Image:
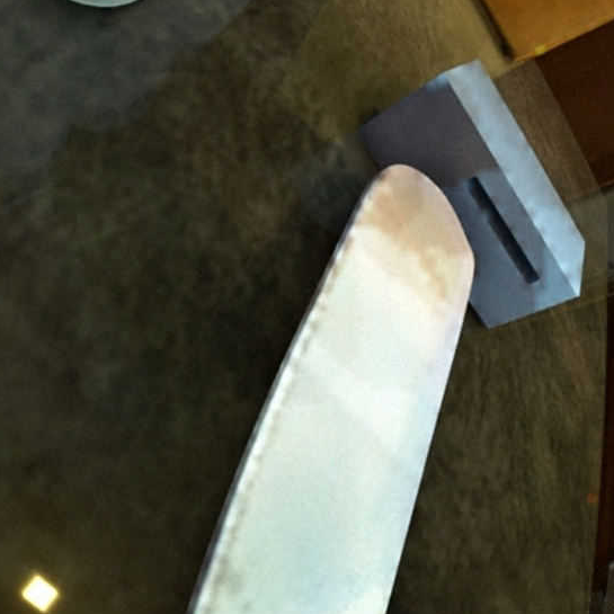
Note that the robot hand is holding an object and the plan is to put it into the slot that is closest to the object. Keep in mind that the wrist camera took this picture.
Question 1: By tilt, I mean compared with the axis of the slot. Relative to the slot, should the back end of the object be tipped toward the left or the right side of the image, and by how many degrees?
Toward the left side, 7 degrees
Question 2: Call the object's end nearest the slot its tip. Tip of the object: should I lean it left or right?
Right.
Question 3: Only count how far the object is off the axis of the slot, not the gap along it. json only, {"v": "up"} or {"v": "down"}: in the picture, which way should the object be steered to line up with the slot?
{"v": "down"}
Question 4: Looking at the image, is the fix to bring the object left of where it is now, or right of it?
The fix is to bring it right.
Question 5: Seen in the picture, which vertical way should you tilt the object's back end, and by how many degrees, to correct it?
Up, 6°
